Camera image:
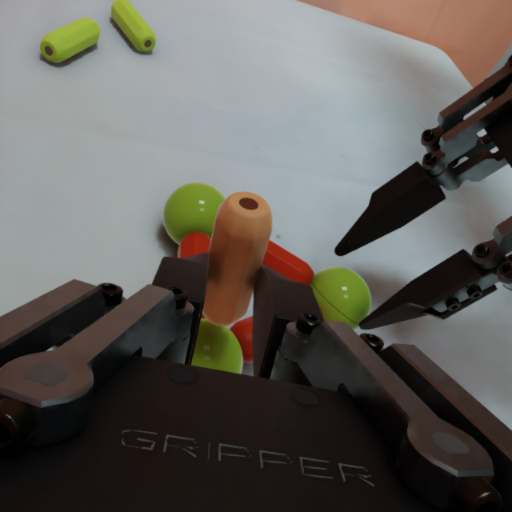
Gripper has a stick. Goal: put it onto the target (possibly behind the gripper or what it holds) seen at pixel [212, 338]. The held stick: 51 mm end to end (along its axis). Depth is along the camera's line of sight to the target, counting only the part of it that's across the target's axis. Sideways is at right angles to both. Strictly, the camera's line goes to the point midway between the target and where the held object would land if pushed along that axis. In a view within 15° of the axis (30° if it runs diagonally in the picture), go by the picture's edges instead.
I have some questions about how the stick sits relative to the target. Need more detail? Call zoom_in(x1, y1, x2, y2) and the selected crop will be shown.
zoom_in(130, 140, 370, 380)
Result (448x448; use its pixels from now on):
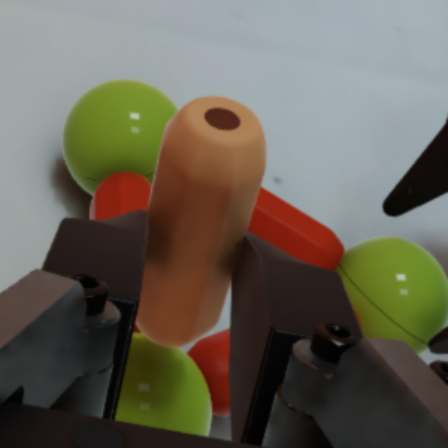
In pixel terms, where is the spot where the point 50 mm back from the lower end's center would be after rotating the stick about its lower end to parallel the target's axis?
(263, 150)
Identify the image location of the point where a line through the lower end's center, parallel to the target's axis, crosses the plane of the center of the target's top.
(149, 360)
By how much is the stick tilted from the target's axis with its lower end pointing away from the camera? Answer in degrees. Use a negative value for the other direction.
-3
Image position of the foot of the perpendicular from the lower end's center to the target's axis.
(175, 334)
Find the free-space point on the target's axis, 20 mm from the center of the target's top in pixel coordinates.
(186, 316)
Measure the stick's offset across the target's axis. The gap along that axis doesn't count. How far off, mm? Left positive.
2 mm
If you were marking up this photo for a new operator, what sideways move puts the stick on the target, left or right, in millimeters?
Right, 2 mm
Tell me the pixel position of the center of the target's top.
(155, 371)
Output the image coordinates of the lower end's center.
(169, 324)
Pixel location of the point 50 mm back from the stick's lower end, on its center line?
(221, 121)
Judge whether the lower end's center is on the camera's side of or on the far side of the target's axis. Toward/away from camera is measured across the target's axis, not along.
Far side
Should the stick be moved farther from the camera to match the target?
No
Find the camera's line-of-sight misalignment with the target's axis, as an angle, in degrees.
36°
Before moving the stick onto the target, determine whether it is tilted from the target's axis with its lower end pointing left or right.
Right
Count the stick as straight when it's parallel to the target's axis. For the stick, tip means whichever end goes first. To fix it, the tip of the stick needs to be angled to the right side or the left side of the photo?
It needs to be angled to the left side.
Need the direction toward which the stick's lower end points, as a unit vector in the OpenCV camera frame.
[-0.22, 0.73, 0.65]
